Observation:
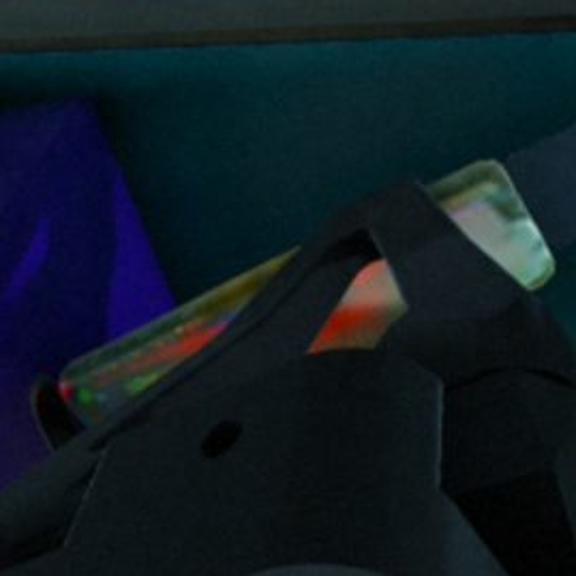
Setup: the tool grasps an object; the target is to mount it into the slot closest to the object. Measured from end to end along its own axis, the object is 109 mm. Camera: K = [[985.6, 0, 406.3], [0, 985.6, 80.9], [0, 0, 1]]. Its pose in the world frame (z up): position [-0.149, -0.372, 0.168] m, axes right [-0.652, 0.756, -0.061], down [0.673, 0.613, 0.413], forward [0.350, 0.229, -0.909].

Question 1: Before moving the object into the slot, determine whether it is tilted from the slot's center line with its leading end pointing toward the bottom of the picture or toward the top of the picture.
down
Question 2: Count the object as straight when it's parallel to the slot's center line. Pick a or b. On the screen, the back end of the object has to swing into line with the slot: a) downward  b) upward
a
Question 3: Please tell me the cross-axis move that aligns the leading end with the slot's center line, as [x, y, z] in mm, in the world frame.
[1.3, 1.7, 1.7]
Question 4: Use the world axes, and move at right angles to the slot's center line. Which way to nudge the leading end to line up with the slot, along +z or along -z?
+z
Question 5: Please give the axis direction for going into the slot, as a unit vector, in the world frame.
[0.80, -0.60, 0.00]
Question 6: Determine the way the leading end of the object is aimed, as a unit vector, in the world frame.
[0.92, -0.37, 0.16]
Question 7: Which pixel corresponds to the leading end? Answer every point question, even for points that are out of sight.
[97, 425]
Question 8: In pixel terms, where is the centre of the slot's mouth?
[69, 447]
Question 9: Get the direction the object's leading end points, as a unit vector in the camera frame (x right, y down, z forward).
[-0.89, 0.46, 0.10]
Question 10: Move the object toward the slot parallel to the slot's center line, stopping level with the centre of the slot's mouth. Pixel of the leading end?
[68, 429]
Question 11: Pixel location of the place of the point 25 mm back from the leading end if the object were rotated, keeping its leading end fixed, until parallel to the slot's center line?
[245, 406]
